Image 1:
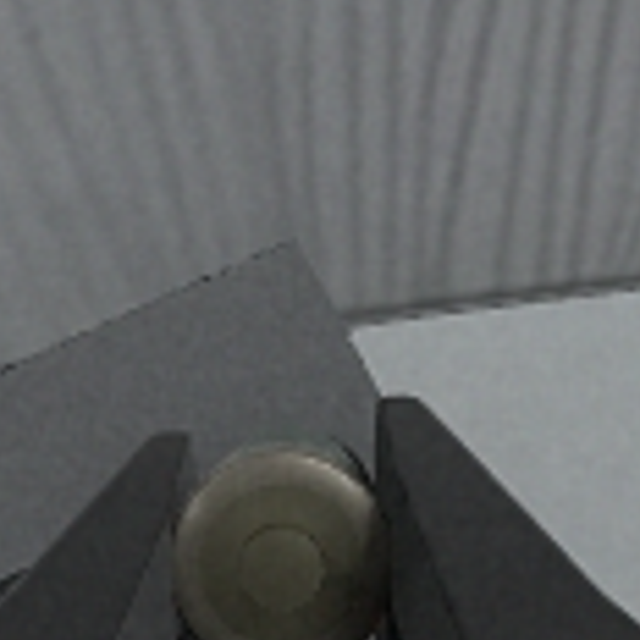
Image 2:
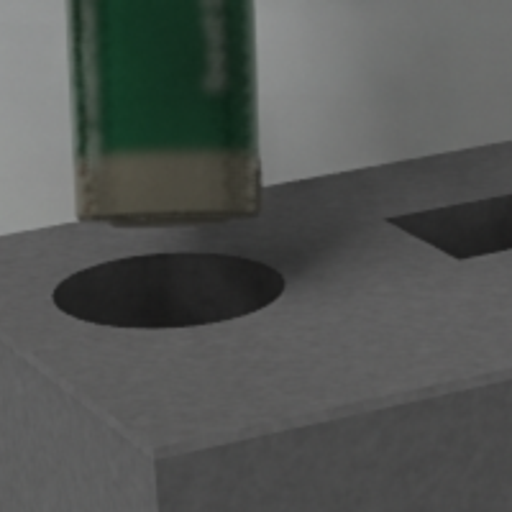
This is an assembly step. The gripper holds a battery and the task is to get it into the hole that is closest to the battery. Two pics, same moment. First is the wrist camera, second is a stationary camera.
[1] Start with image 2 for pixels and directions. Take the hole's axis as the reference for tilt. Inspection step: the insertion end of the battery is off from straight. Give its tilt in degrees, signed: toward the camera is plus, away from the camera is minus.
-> 19°
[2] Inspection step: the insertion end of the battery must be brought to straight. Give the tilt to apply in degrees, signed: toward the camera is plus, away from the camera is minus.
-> -19°
